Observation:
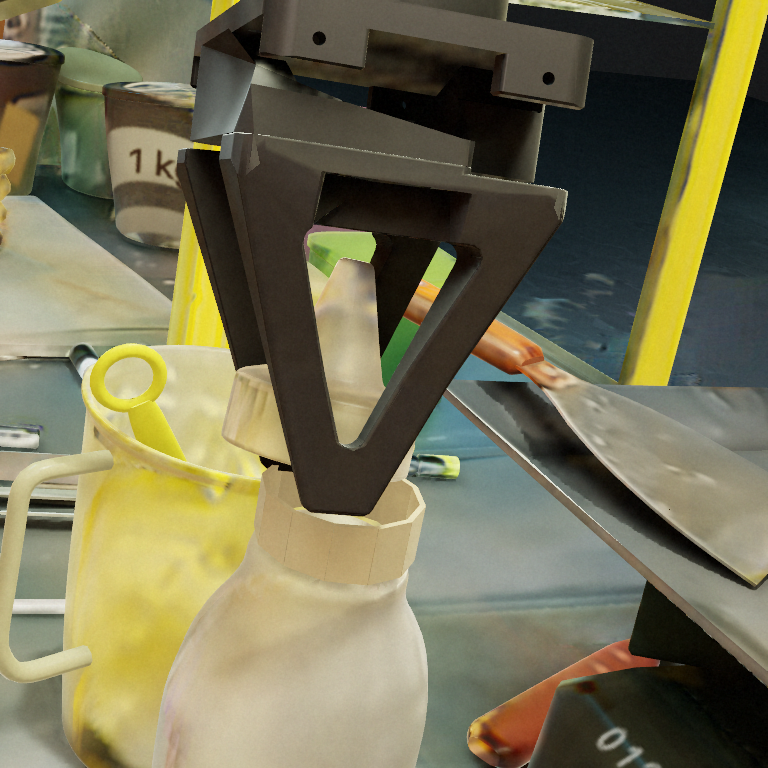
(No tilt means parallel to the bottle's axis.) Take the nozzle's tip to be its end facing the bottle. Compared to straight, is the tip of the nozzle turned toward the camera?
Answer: Yes

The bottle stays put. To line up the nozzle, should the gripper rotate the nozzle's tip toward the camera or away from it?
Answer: Rotate the tip 17° away from the camera.

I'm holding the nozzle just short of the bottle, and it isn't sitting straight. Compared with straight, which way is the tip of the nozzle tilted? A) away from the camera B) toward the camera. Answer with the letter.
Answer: B

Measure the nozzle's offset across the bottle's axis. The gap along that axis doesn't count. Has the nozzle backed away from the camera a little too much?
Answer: No

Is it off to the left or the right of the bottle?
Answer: left

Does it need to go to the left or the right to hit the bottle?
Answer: right

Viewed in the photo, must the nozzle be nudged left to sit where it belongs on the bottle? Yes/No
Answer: No
